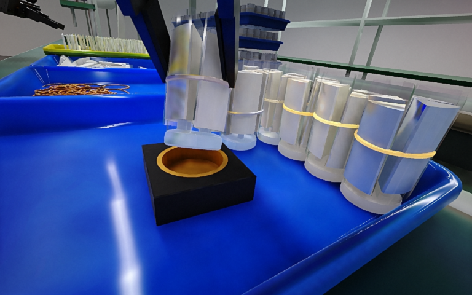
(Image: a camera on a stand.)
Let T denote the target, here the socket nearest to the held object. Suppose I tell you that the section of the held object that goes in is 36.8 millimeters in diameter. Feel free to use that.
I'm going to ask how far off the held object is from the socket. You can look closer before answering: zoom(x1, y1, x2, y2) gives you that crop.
zoom(60, 0, 300, 240)
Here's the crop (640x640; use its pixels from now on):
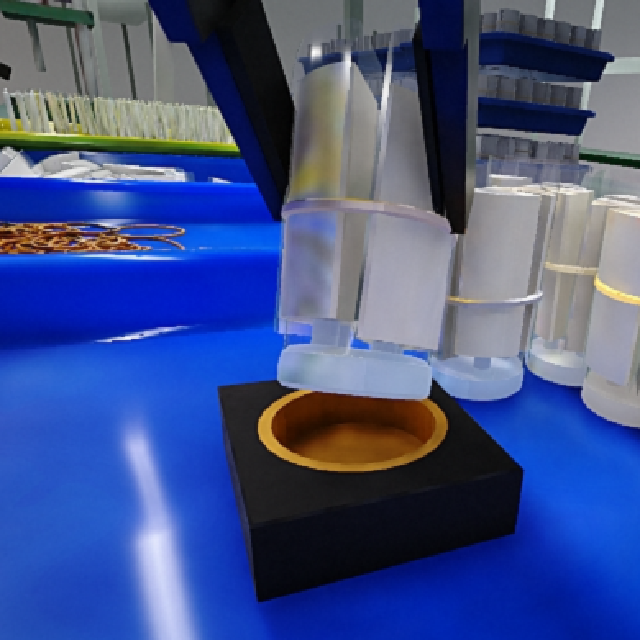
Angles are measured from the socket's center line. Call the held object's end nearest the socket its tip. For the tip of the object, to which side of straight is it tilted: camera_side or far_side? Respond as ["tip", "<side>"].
["tip", "camera_side"]
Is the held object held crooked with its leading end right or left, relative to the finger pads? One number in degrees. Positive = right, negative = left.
0
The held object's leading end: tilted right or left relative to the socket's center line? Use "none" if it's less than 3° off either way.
left
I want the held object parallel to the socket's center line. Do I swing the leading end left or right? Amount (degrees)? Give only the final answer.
6° right
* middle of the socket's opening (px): (355, 420)
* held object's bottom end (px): (354, 392)
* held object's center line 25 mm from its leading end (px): (365, 290)
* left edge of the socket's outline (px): (271, 421)
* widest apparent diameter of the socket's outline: 164 px
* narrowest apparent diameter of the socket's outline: 77 px
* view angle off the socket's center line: 61°
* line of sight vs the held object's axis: 88°
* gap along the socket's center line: 0.77 cm
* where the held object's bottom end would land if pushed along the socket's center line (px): (354, 419)
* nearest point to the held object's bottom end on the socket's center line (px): (355, 392)
